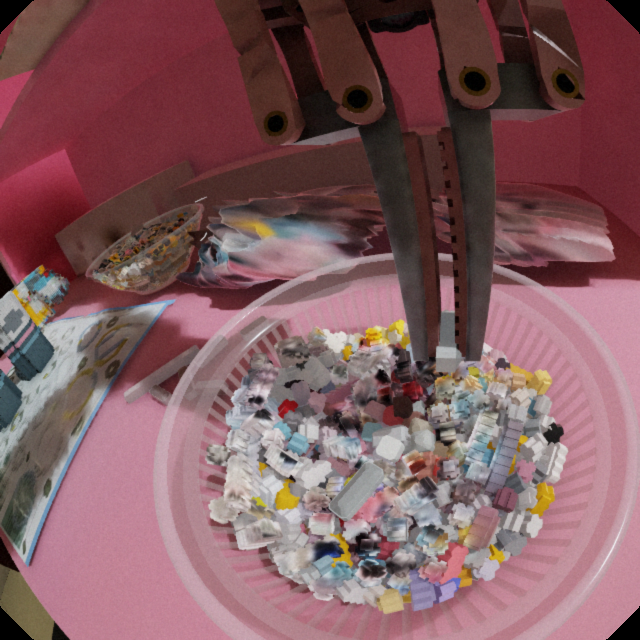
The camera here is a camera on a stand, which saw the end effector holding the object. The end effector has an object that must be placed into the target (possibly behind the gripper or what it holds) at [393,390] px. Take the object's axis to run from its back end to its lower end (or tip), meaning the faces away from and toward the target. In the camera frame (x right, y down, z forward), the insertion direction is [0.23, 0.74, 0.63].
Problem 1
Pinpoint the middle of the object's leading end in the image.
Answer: (449, 350)

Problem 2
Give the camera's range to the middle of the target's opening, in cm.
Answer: 8.6 cm

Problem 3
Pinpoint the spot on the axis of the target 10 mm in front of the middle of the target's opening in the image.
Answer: (391, 368)

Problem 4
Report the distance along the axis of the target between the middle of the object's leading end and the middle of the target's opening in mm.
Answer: 5 mm

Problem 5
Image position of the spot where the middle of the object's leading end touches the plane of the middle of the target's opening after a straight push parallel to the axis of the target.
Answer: (447, 360)

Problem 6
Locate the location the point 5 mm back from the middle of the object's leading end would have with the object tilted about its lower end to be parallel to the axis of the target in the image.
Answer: (450, 338)

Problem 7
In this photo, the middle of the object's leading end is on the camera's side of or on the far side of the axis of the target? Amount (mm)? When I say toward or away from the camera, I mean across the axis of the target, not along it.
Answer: 11 mm to the far side

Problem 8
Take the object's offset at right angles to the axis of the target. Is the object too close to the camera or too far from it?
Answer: Too far

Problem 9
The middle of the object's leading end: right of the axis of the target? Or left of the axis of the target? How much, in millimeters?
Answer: 16 mm right

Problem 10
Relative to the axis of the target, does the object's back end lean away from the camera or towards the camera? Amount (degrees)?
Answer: 6 degrees away

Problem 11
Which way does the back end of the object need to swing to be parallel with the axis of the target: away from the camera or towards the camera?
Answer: Towards
